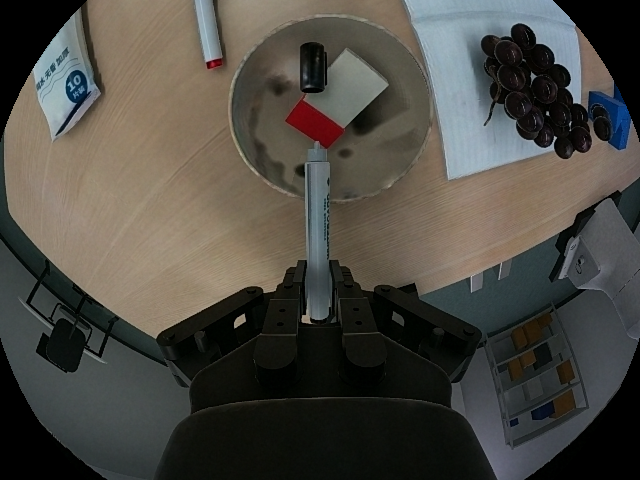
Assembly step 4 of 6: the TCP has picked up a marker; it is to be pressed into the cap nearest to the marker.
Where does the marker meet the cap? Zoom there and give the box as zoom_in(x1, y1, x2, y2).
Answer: zoom_in(220, 60, 400, 240)
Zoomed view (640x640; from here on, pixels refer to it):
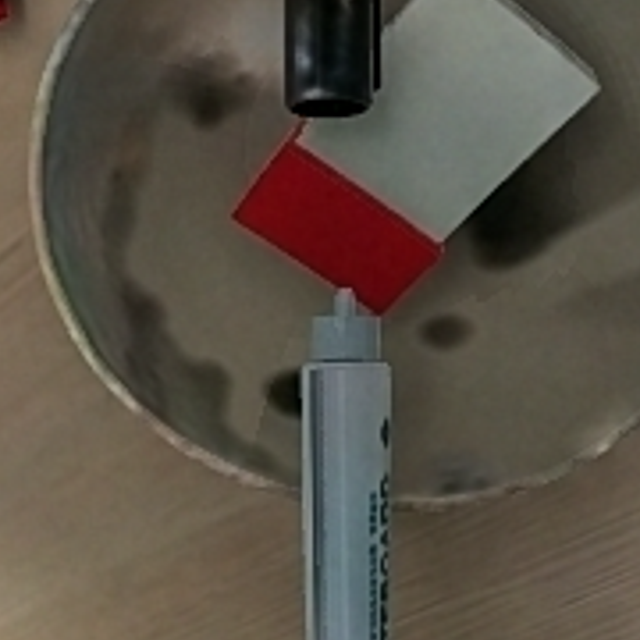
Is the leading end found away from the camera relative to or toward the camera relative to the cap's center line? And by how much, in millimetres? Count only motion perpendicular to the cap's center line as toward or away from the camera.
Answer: Hard to tell from this view: probably between 4 mm toward and 6 mm away. I'd look again from closer, or from another side.
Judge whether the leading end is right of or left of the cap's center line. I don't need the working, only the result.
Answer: Right
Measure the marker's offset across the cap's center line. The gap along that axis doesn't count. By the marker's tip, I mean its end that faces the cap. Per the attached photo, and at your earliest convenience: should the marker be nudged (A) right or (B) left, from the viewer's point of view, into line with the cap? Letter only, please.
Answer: B
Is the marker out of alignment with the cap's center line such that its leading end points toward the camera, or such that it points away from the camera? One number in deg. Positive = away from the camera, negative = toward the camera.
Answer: 4.2
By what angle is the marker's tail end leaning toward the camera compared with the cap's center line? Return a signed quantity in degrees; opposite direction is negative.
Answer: 4.2
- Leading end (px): (345, 288)
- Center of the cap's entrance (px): (329, 108)
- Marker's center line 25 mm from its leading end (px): (346, 432)
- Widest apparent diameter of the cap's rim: 76 px
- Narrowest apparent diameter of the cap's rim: 19 px
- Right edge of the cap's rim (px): (367, 108)
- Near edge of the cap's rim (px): (328, 98)
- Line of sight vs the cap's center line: 74.4°
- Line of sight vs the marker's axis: 82.8°
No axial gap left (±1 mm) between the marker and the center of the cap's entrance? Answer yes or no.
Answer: No
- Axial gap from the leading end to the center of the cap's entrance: 32 mm
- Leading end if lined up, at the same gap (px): (331, 288)
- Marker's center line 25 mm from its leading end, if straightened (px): (347, 431)
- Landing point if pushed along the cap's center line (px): (342, 110)
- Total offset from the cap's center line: 3 mm
